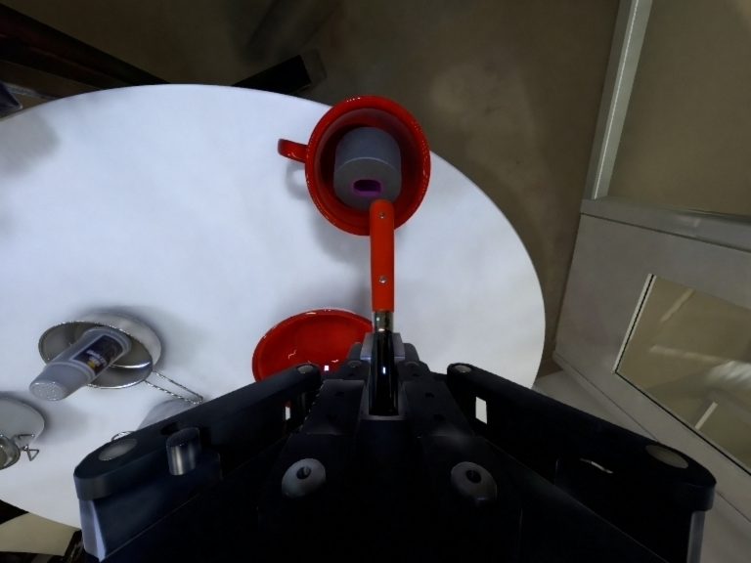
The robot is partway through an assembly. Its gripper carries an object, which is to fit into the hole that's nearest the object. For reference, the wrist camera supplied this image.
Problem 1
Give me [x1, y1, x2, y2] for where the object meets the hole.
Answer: [320, 150, 450, 280]
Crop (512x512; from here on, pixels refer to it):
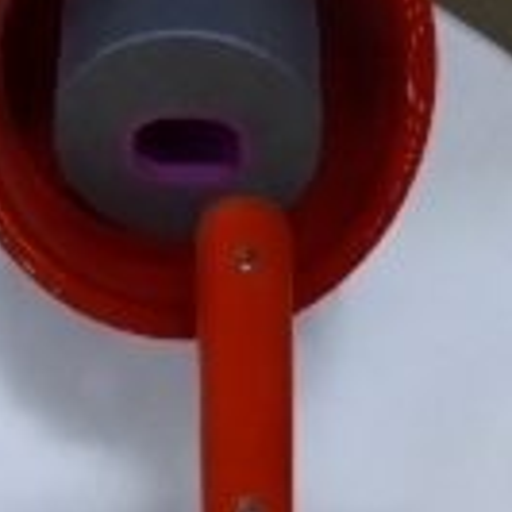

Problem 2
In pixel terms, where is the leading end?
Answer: (243, 205)

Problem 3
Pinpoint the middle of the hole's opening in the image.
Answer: (187, 151)

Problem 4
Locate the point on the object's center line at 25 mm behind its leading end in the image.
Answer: (244, 311)

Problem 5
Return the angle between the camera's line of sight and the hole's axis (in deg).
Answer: 44.3

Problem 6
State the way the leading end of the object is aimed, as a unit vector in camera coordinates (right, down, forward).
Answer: [0.00, -0.91, 0.42]

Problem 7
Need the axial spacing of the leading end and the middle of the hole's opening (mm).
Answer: 12

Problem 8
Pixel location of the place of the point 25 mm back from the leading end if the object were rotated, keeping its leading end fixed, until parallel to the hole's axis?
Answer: (242, 311)

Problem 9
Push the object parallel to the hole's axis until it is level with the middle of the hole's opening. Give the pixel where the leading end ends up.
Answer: (243, 158)

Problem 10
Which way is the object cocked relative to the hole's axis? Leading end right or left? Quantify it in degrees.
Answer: 0.7° left

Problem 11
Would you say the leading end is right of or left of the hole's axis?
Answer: Right

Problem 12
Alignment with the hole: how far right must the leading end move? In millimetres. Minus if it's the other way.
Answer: -11

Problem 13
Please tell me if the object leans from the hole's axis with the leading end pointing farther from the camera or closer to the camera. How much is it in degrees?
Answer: 0.2° farther
